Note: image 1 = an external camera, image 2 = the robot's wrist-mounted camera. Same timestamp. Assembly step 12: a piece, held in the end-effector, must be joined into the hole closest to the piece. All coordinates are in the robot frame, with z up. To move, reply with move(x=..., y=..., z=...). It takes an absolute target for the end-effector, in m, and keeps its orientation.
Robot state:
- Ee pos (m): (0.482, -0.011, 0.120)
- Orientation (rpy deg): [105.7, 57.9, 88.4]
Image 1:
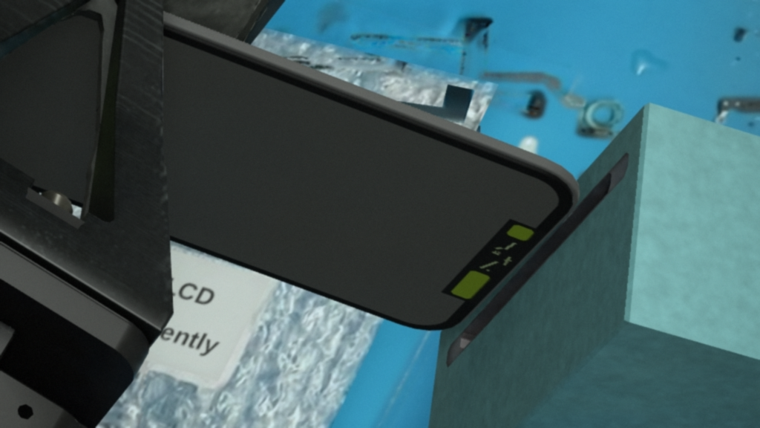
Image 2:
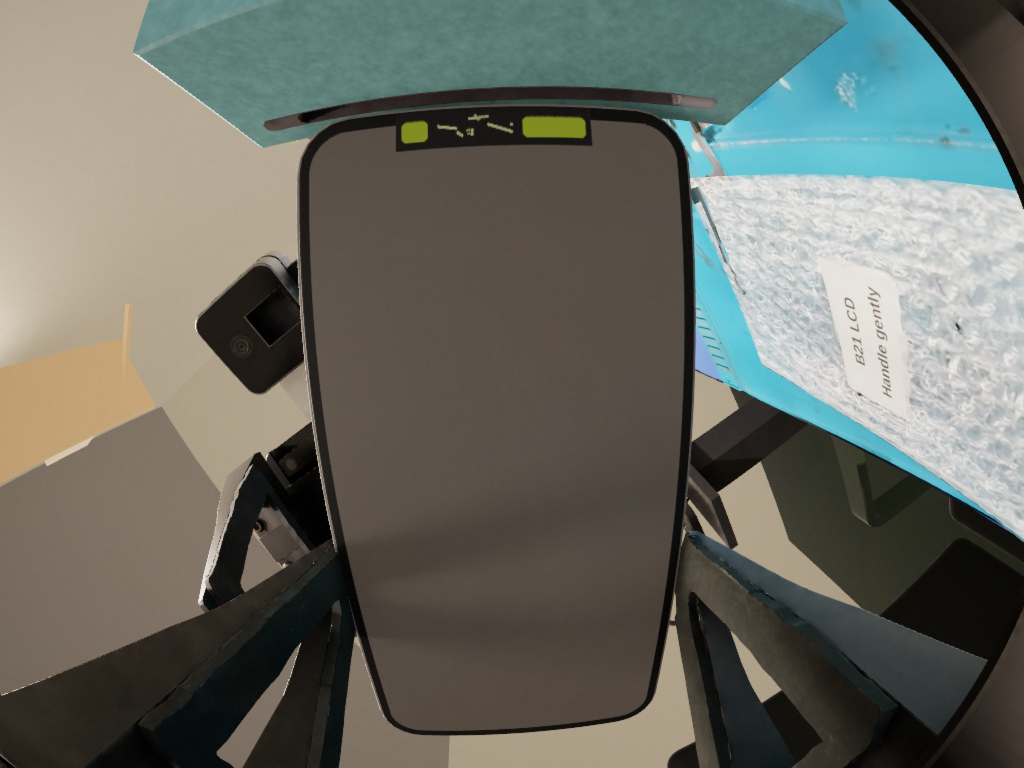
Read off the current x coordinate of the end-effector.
0.482 m
